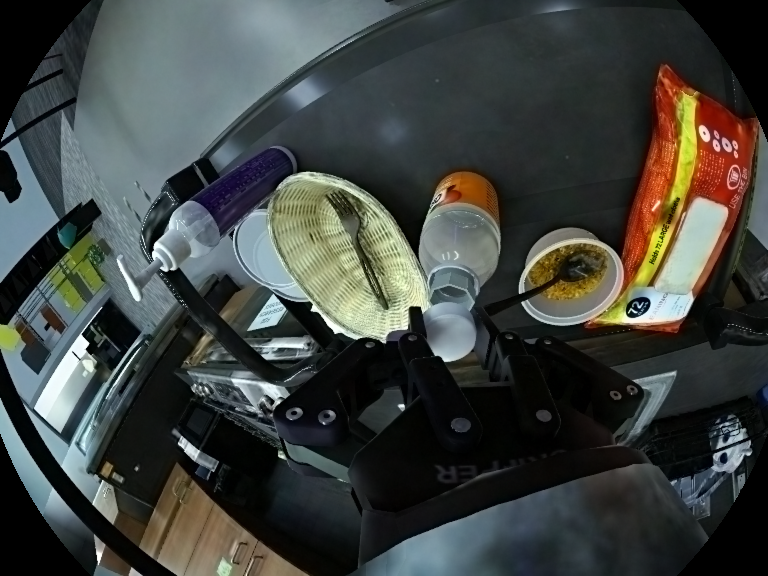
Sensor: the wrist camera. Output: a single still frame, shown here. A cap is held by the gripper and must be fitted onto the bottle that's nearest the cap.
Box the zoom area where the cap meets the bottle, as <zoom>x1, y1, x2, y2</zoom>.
<zoom>380, 250, 480, 350</zoom>
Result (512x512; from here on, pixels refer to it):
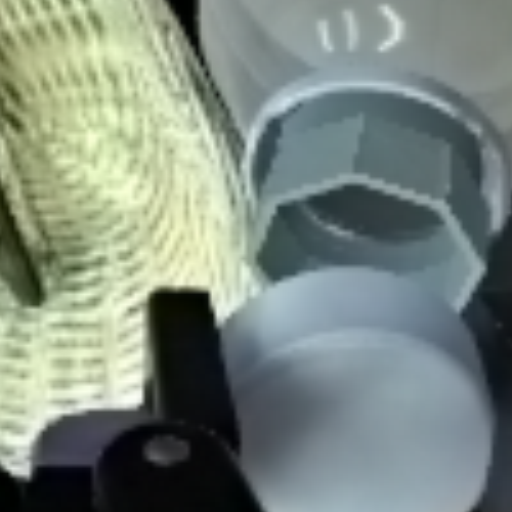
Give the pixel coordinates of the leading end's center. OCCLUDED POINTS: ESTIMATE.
[338, 390]
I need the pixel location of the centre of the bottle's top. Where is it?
[363, 266]
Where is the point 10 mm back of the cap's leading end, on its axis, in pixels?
[346, 443]
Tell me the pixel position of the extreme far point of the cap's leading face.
[326, 502]
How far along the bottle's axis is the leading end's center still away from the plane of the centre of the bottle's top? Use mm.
10.2 mm
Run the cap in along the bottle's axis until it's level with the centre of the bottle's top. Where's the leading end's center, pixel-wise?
[349, 326]
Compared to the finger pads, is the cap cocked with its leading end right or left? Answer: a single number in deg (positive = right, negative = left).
3
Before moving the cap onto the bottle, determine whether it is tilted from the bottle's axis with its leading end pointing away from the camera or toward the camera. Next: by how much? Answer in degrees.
Away, 16°
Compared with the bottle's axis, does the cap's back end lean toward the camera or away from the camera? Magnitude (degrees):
Toward, 16°
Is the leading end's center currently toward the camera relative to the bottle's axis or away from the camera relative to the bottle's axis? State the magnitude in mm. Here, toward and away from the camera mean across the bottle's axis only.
Away, 10.8 mm
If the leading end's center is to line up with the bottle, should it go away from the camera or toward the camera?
Toward
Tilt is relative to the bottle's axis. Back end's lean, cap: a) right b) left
a
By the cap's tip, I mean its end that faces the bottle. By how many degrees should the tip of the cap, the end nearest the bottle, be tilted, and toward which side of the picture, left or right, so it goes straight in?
11° to the right
